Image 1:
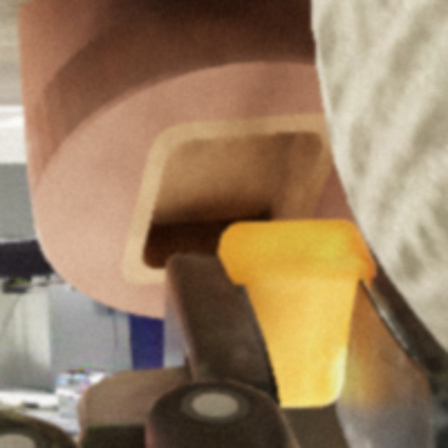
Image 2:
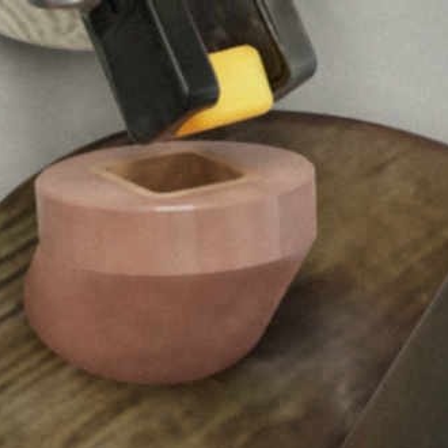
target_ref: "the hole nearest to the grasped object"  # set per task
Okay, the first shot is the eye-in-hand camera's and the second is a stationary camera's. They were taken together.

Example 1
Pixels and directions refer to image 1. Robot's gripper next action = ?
Swing the grasped object's back end 16° away from the camera, pivoting on its leading end. Shift the grasped object 2.8 mm left and 7.4 mm toward the camera. Then guide it straight in.
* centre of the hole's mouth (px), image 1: (229, 203)
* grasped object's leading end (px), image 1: (275, 284)
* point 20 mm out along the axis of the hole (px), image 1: (265, 337)
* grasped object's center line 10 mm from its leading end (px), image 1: (289, 336)
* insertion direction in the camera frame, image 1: [-0.12, -0.70, 0.71]
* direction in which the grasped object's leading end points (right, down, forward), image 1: [-0.04, -0.48, 0.88]
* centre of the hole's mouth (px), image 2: (174, 171)
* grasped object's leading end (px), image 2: (216, 127)
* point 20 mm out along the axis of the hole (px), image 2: (169, 56)
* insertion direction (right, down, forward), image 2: [0.05, 0.96, 0.26]
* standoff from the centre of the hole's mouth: 8.0 mm
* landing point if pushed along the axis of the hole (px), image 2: (218, 173)
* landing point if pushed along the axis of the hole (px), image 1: (261, 233)
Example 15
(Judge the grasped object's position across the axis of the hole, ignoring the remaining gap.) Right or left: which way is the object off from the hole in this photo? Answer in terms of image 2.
It's off to the right.
